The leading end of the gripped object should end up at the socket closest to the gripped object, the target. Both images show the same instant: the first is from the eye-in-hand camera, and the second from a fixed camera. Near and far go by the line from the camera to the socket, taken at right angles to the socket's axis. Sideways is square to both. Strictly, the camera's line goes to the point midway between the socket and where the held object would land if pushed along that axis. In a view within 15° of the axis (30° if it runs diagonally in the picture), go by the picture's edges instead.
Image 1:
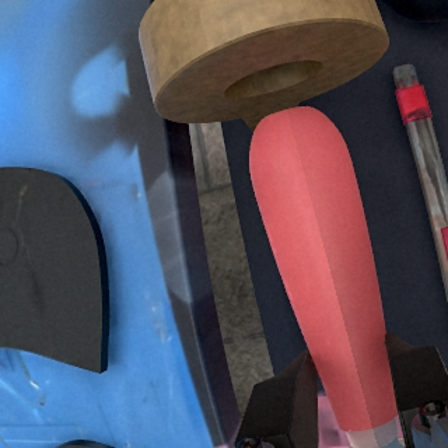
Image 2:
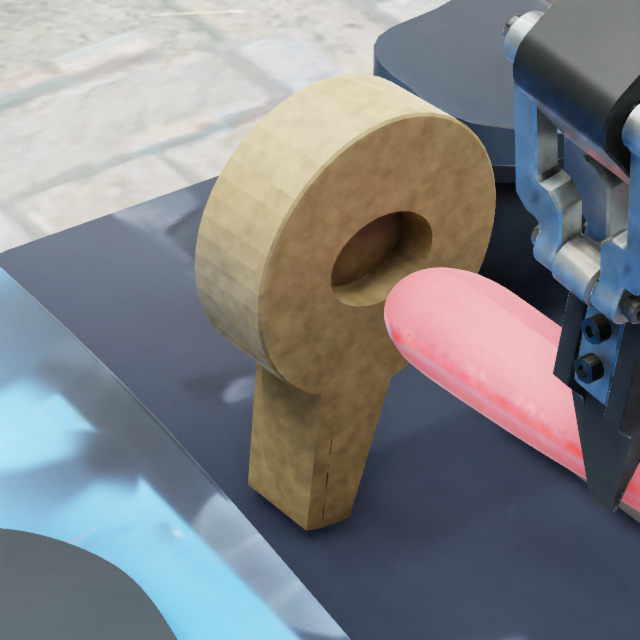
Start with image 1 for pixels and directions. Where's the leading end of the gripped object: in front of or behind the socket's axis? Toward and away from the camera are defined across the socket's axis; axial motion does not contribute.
Behind

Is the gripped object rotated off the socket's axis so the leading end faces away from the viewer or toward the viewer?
Away

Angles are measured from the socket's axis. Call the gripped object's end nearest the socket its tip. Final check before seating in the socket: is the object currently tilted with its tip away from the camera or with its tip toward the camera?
It is tilted with its tip 2° away from the camera.

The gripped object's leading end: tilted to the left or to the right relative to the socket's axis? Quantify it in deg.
1° right

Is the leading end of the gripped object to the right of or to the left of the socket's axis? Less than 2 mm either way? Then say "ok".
ok

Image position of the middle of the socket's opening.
(273, 79)

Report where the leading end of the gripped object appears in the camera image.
(285, 113)

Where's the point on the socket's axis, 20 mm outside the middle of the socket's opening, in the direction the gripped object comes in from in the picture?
(292, 139)

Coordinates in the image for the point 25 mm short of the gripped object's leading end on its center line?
(307, 189)

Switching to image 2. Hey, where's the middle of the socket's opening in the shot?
(382, 259)

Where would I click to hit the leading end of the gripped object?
(411, 295)

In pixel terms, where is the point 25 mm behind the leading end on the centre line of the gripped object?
(483, 340)

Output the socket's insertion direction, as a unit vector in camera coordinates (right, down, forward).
[-0.64, -0.44, 0.63]

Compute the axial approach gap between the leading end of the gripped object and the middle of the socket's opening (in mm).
10.5

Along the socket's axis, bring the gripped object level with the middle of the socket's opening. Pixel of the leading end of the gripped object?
(381, 275)

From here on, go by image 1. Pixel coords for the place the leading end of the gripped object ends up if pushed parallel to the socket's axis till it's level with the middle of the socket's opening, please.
(276, 83)

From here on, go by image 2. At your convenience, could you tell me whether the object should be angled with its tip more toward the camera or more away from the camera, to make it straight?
Toward

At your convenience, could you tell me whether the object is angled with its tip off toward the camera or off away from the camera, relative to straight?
Away

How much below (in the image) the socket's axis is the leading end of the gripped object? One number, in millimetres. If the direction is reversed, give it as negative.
3.4

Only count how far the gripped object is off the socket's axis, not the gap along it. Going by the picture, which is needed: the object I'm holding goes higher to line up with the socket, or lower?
higher
